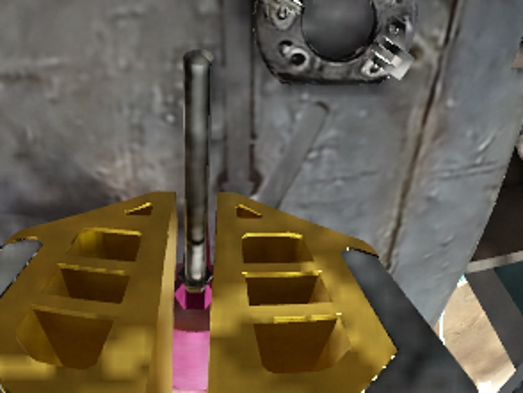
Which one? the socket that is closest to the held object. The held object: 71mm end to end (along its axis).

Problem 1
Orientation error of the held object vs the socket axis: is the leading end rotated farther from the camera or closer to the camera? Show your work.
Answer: If it were straight, the held object would be seen about 40° from end-on
It's seen about 29° from end-on
Its tail end leans 40 - 29 = 11° closer to the camera, so its leading end points farther from the camera
Answer: Farther
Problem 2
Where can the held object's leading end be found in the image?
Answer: [195, 282]
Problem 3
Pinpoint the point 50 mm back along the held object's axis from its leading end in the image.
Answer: [196, 148]
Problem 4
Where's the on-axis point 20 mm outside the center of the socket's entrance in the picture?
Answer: [195, 244]
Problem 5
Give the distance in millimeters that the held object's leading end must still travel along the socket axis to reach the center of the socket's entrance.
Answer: 5.1 mm
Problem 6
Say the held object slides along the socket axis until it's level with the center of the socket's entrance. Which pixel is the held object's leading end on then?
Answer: [195, 294]
